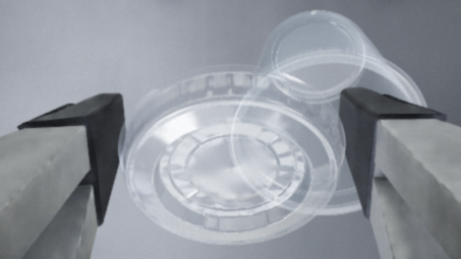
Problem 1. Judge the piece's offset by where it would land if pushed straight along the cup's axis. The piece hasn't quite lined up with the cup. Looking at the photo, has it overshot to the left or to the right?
It has overshot to the left.

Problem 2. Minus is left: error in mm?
-20.5 mm

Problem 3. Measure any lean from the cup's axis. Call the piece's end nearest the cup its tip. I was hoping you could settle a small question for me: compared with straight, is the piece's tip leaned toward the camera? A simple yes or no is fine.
Yes

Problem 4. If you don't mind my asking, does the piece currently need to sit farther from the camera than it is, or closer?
farther

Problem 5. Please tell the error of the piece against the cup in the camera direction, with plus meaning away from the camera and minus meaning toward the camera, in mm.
-1.6 mm
